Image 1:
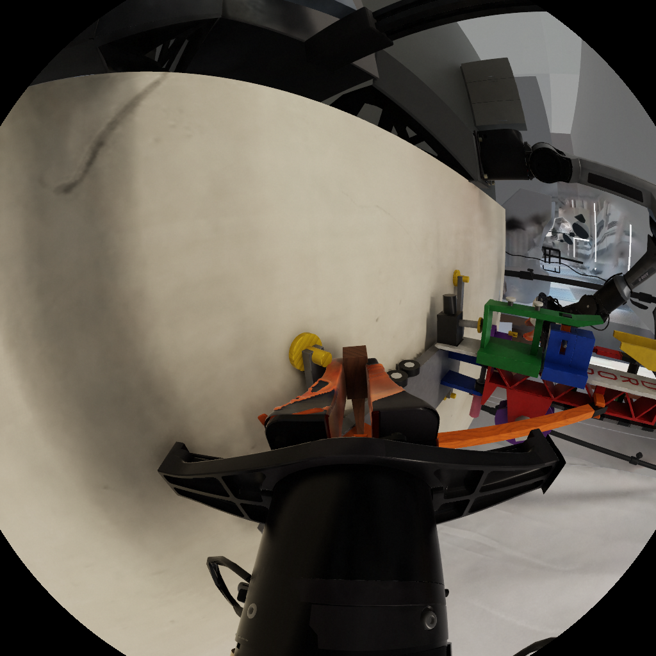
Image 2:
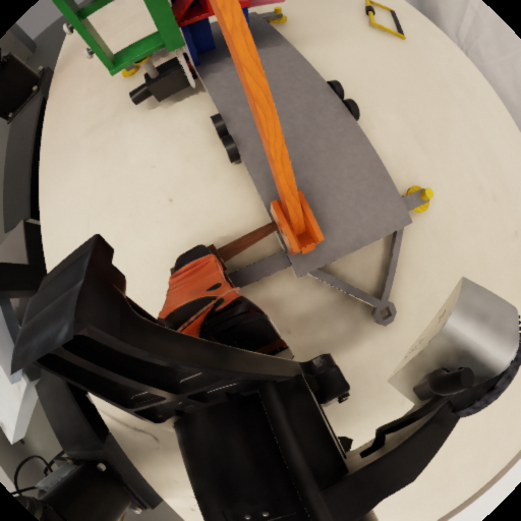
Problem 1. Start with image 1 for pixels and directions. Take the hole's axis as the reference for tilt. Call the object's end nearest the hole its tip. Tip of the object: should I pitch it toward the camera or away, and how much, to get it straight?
Toward, 7°

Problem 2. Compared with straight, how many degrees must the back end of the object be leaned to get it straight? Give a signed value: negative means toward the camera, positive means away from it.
+7°

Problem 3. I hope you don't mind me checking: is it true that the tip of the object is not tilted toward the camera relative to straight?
Yes

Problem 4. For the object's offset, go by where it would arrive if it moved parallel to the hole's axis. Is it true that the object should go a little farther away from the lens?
No

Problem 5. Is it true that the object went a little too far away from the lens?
Yes
